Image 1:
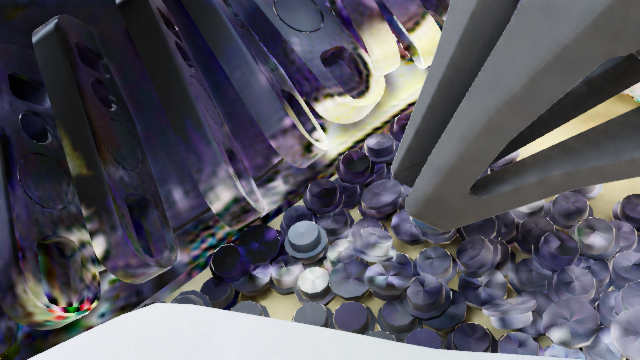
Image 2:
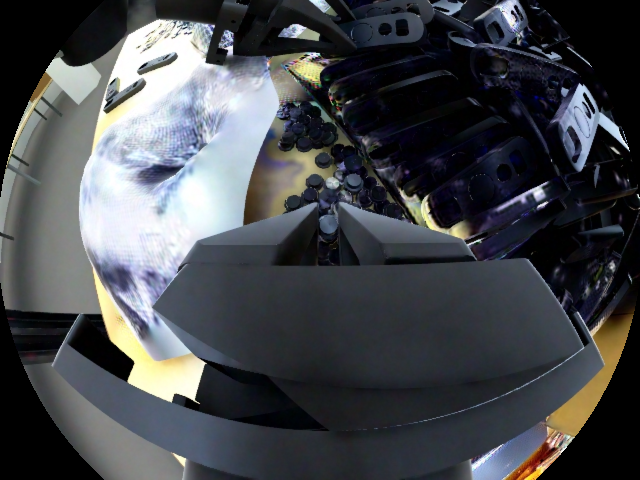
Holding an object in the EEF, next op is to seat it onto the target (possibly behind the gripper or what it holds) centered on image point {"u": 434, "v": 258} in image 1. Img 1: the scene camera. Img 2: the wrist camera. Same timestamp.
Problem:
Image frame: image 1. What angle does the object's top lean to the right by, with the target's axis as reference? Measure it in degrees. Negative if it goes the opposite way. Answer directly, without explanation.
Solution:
2

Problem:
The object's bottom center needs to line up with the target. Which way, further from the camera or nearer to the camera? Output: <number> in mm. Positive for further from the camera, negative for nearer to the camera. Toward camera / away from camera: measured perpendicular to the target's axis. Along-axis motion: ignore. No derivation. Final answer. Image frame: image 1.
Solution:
-0.5
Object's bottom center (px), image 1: (435, 214)
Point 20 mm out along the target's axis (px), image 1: (429, 211)
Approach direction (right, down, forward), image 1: [0.19, 0.69, 0.70]
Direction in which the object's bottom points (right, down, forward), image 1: [0.15, 0.70, 0.70]
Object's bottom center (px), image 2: (328, 227)
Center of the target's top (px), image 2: (327, 233)
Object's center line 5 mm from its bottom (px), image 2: (328, 224)
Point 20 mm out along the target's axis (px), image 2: (328, 223)
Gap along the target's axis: 18.4 mm
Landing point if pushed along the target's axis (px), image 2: (328, 235)
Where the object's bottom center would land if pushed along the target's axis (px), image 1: (439, 257)

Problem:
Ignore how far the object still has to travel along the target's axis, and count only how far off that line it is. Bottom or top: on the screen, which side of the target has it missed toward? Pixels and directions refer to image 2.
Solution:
bottom

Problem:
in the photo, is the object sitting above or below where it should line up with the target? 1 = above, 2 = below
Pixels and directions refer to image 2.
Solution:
2

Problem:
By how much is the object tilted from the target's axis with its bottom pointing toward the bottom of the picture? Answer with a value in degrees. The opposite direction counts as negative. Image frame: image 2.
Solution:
-2
